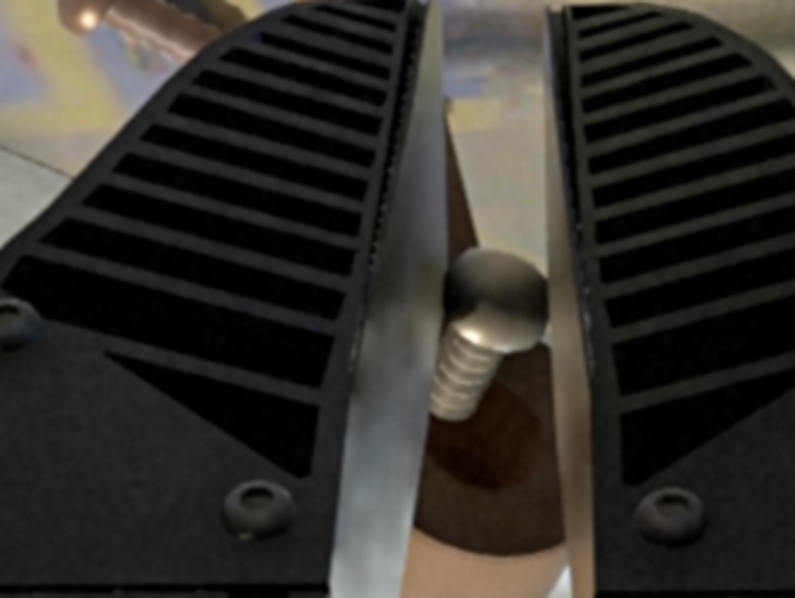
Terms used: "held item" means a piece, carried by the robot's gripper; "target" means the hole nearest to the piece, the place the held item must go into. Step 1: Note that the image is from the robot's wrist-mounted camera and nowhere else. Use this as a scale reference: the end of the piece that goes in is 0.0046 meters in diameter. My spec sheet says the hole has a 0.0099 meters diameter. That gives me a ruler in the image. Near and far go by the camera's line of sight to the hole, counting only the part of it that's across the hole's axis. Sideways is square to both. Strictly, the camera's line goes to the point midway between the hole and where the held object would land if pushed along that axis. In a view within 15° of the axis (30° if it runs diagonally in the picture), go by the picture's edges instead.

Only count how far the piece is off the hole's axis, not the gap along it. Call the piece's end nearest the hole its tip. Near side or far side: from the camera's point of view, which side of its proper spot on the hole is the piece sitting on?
Near side

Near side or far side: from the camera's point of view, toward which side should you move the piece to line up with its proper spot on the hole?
Far side

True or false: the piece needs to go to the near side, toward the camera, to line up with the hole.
False

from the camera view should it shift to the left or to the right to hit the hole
to the right

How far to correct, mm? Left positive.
-3 mm

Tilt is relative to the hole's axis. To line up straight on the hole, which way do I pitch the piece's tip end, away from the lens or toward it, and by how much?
Away from the lens, 4°

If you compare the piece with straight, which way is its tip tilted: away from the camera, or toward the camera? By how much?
Toward the camera, 4 degrees

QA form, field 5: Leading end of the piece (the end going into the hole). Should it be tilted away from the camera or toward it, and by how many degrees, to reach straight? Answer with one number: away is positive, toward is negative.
4°
